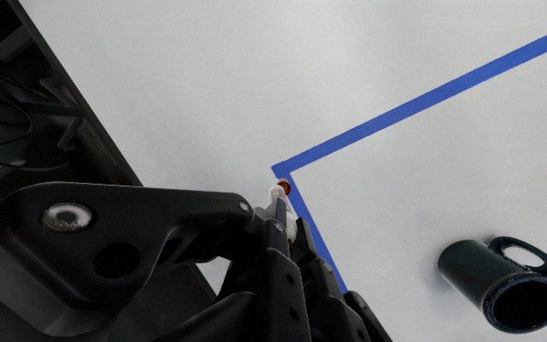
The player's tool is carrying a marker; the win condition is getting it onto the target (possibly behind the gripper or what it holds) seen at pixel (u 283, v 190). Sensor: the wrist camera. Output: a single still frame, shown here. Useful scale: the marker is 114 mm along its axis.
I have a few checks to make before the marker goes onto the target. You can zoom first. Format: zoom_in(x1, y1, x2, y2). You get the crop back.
zoom_in(220, 130, 320, 230)
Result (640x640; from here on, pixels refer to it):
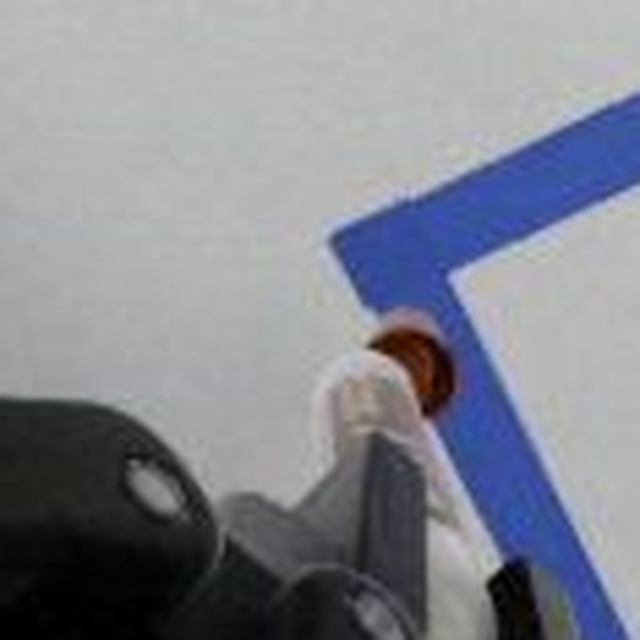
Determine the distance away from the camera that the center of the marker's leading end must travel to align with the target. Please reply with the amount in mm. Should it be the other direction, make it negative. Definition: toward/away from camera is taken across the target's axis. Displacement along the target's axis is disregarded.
-0.6
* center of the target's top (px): (406, 387)
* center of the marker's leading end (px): (362, 399)
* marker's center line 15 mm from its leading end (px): (367, 423)
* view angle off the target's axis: 18.7°
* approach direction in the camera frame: [0.05, -0.22, 0.97]
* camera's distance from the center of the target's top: 20.9 cm
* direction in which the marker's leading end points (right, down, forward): [-0.04, -0.14, 0.99]
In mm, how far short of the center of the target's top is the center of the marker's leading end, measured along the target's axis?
Unclear at this size: probably 3 to 25 mm. A closer look would help.
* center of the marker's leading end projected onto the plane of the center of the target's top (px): (363, 388)
